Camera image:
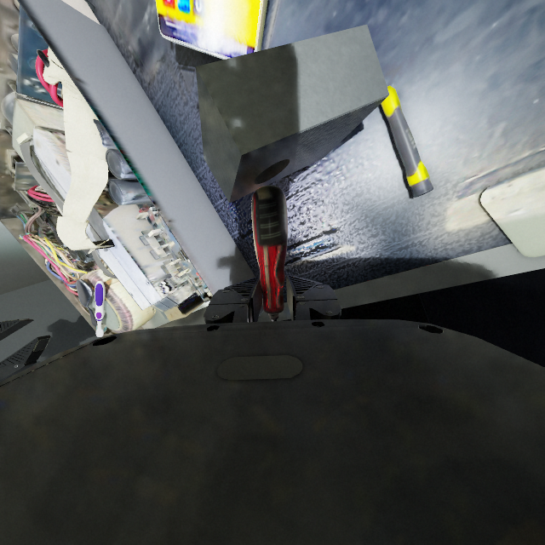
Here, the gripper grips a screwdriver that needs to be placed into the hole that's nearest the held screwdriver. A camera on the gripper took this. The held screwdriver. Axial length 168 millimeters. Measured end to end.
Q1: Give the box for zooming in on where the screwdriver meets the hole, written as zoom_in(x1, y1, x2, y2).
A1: zoom_in(180, 140, 380, 340)
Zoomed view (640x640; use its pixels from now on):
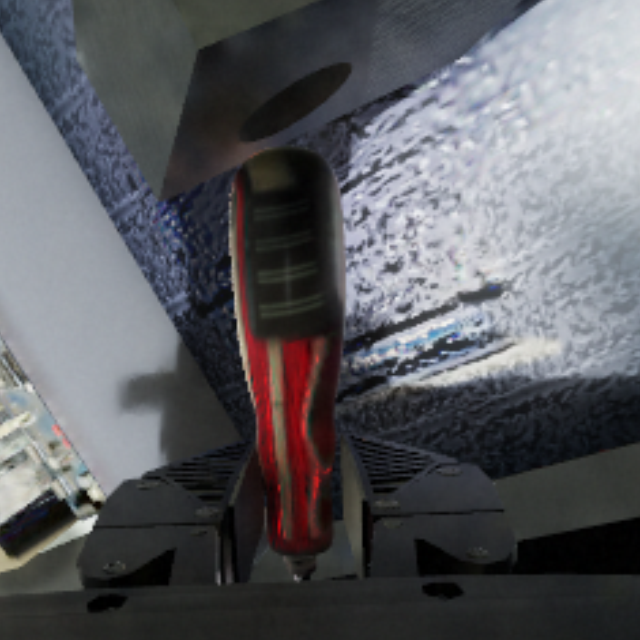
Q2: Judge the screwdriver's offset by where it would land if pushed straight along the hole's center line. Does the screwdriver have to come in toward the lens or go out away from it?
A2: in
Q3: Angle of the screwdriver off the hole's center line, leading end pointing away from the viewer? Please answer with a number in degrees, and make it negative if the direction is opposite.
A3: 4
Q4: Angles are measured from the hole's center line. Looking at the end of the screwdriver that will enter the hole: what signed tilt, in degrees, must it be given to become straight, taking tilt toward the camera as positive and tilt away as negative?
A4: 4°
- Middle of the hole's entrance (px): [294, 105]
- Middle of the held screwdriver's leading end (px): [283, 148]
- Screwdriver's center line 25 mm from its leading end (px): [288, 244]
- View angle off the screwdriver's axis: 76 deg
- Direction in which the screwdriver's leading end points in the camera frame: [-0.05, -0.98, -0.21]
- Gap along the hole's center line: 5.6 mm
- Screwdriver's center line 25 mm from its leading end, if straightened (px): [326, 233]
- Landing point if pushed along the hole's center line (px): [273, 128]
